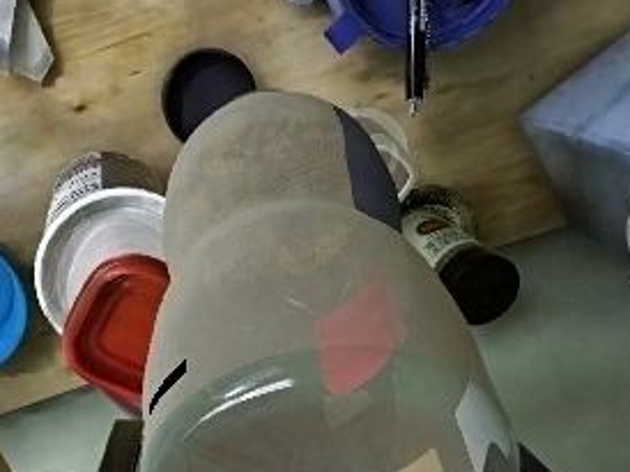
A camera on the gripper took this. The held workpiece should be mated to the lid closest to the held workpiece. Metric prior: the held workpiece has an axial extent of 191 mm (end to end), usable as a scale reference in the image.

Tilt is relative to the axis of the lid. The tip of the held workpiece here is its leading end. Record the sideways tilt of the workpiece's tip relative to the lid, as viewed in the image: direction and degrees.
Right, 8°
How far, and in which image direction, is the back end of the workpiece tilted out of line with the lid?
8° to the left
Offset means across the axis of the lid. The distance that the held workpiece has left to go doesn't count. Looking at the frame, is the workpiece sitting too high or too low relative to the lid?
Too high
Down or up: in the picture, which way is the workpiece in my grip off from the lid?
up
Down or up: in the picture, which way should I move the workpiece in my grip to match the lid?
down
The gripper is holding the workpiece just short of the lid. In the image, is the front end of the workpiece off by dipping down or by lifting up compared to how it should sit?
up
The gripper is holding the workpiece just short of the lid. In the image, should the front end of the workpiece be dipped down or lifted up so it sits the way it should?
down
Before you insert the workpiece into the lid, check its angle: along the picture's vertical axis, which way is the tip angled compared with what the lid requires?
Up
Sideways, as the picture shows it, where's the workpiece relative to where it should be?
Too far left
